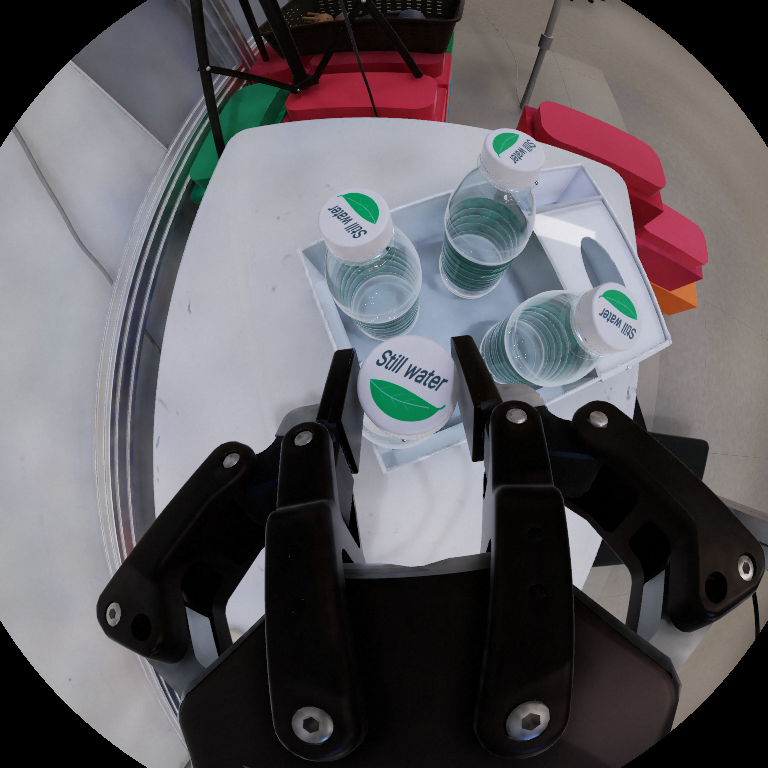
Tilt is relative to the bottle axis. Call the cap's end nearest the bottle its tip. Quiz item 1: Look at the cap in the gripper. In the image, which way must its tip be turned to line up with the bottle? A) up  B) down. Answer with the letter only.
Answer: A
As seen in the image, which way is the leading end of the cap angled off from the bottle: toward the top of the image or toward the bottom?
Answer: bottom
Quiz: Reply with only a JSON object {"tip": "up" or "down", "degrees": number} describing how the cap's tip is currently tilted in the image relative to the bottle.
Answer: {"tip": "down", "degrees": 12}
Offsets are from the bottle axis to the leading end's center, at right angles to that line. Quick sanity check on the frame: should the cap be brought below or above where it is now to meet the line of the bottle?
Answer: Below
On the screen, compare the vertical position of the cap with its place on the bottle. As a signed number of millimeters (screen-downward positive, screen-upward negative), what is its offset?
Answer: -4.7 mm
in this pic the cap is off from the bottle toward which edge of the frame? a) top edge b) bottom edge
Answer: a
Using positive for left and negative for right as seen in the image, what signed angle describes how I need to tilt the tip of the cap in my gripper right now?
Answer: 2°
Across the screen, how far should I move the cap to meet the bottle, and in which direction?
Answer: 8.4 mm to the left
